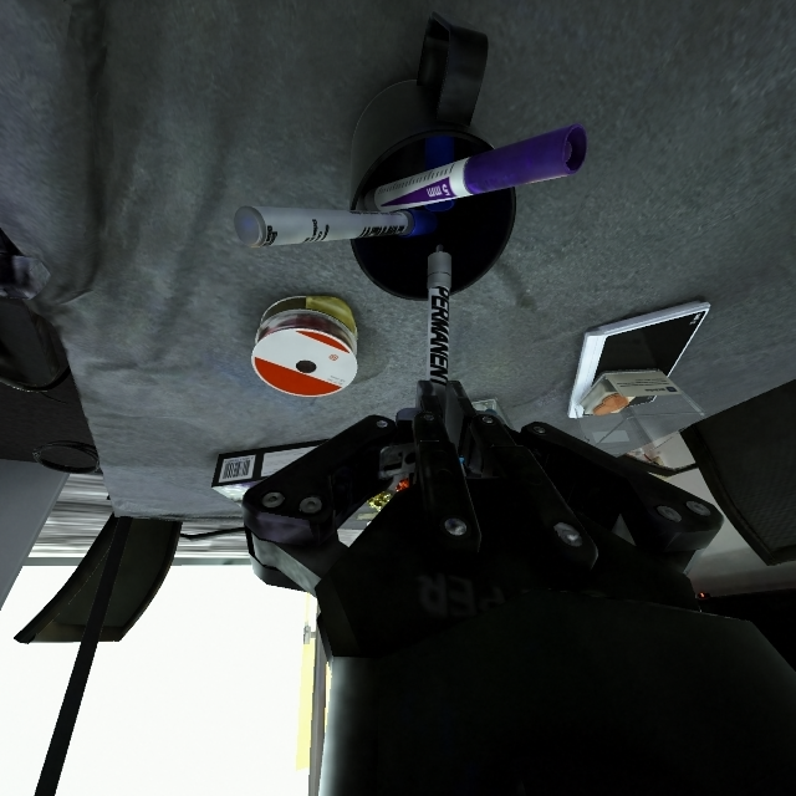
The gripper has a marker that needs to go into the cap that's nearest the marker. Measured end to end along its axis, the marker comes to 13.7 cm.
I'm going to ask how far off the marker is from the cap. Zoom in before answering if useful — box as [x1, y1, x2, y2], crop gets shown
[370, 180, 540, 350]
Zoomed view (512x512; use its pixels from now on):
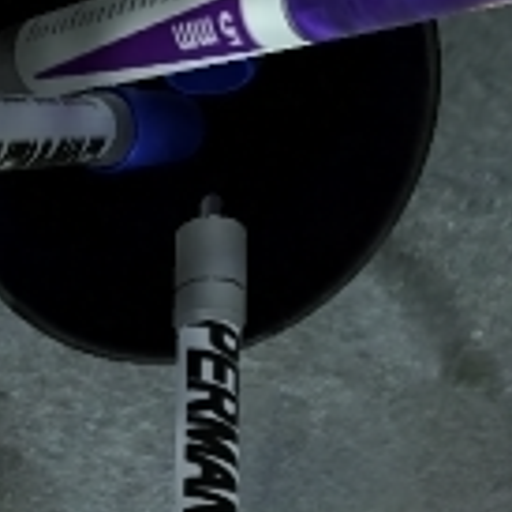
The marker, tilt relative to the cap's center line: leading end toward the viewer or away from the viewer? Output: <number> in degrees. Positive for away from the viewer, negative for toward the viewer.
12
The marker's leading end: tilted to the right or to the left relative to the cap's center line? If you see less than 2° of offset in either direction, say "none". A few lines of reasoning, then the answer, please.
Leading end at (211, 195)
50 mm back along its center line: (206, 459)
If it were straight, that would be at (210, 471)
The difference has a component of 4.3 px to the left
At about 5.46 px/mm, that's 4.3 / 5.46 = 0.8 mm
Its back end leans asin(0.8 / 50) = 1° that way, so its leading end points to the right
So: none
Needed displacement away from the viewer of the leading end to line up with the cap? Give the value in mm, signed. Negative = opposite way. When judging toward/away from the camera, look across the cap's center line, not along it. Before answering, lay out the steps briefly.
Leading end at (211, 195), cap at (209, 74)
Gap along the axis ≈ 23.5 mm
Pushed straight in, it lands at (212, 60)
Its miss has a component of 13.6 px toward the viewer
Scale that way ≈ 2.68 px/mm
Offset = 13.6 / 2.68 = 5.1 mm
So: 5.1
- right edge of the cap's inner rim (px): (248, 71)
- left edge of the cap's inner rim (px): (171, 76)
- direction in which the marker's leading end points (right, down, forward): [0.03, -0.99, 0.11]
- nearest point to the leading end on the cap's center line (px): (209, 205)
